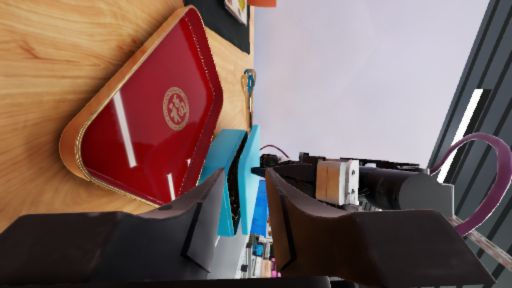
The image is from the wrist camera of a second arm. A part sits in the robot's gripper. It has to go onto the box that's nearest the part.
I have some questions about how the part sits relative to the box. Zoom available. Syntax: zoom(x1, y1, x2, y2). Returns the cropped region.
zoom(100, 48, 340, 288)
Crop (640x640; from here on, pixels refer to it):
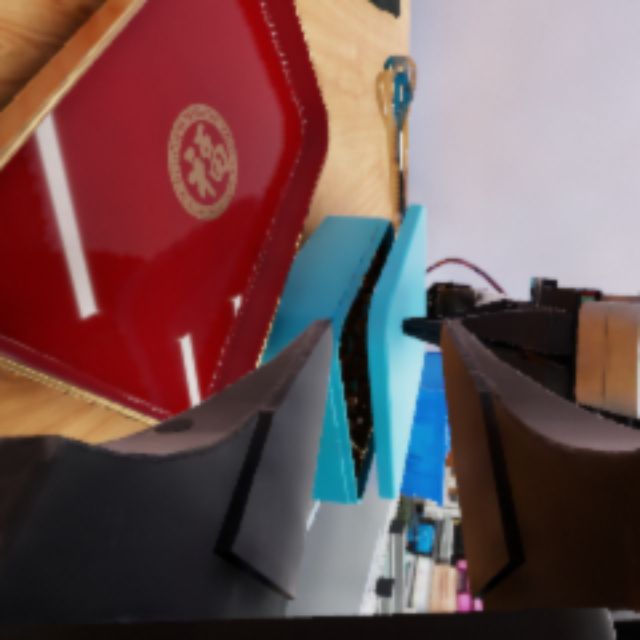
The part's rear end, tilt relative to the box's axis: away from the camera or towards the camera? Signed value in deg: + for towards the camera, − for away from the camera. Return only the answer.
0
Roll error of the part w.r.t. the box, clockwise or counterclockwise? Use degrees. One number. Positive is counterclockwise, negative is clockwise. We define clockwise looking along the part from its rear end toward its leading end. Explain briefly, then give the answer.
Across its leading end, its midline runs from [394, 239] to [400, 416]
Matched to the box, that would run from [393, 241] to [401, 413]
So it's rolled about 2° clockwise
=> -2
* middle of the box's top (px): [377, 350]
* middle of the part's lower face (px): [397, 338]
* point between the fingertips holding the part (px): [403, 328]
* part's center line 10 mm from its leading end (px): [409, 339]
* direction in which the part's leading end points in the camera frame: [-0.99, -0.06, 0.13]
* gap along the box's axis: 18.2 mm
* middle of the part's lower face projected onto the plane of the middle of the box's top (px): [376, 336]
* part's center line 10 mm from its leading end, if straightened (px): [409, 339]
